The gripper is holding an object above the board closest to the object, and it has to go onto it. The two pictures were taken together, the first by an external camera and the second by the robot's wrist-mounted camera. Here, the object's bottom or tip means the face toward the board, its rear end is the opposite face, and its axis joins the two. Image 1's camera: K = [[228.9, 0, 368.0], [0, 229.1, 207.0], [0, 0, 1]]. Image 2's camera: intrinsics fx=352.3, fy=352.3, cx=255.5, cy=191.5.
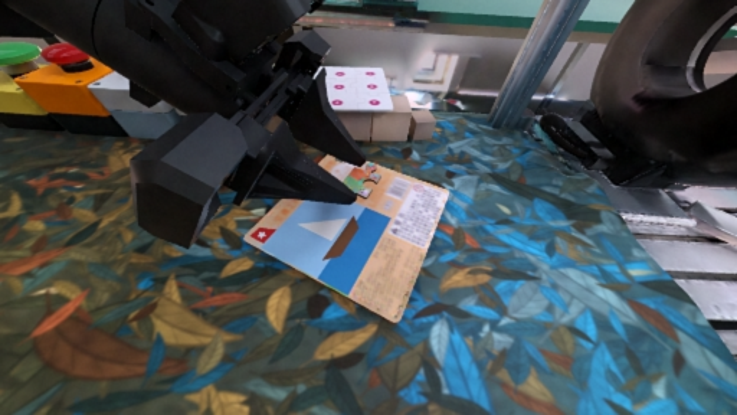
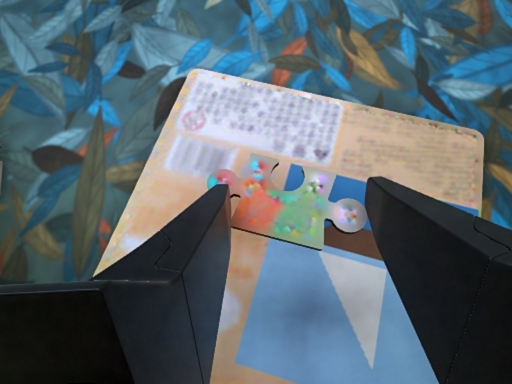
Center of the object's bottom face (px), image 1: (360, 183)
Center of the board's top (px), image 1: (356, 212)
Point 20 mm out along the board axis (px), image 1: (356, 198)
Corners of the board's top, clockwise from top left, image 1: (240, 239), (333, 148), (450, 191), (398, 325)
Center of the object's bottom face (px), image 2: (284, 201)
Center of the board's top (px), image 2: (295, 234)
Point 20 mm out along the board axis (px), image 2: (300, 218)
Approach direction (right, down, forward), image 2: [0.01, 0.40, 0.91]
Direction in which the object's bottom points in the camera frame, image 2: [0.01, 0.37, 0.93]
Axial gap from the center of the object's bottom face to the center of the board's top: 32.9 mm
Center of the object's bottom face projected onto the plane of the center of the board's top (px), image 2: (279, 231)
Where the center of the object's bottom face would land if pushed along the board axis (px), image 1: (359, 207)
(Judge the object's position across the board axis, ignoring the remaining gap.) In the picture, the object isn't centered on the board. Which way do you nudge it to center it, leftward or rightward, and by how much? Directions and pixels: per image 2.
Rightward, 6.5 mm
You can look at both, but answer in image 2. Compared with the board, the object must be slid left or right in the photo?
Right
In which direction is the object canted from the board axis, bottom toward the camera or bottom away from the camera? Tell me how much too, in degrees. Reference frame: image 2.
Away, 2.0°
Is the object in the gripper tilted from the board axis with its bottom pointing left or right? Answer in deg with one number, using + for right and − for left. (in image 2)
-0.5
